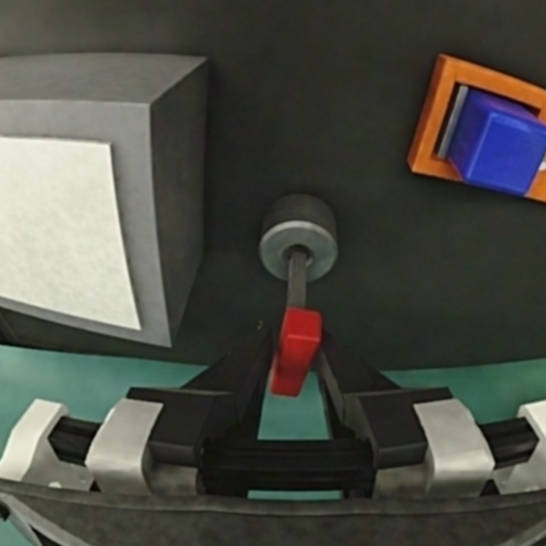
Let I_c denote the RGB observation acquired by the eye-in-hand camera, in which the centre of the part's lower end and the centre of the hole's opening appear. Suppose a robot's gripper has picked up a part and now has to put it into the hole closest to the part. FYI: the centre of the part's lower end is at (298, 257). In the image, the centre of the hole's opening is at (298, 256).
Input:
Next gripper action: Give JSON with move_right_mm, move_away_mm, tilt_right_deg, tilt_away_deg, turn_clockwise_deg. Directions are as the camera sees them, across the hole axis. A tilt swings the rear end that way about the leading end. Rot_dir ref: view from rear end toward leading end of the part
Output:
{"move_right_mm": -0.2, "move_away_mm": -0.2, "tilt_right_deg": 0, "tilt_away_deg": 1, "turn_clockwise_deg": 0}

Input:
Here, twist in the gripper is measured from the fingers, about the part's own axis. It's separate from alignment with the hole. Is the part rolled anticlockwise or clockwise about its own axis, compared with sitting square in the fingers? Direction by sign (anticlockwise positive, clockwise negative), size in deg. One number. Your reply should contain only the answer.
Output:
-11.3

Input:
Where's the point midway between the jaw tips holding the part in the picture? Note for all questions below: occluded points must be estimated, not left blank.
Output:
(294, 337)

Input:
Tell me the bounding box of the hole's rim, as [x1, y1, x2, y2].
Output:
[283, 244, 312, 267]

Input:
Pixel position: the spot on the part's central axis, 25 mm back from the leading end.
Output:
(296, 289)

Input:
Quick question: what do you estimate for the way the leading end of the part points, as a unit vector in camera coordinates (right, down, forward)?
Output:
[0.02, -0.60, 0.80]

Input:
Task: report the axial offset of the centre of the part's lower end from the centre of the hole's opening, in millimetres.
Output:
1

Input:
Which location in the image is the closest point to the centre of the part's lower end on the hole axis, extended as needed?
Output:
(298, 257)

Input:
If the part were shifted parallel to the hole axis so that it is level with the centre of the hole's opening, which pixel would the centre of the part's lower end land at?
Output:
(298, 256)

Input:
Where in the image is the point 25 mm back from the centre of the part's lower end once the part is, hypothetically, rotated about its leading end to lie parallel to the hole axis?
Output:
(296, 289)
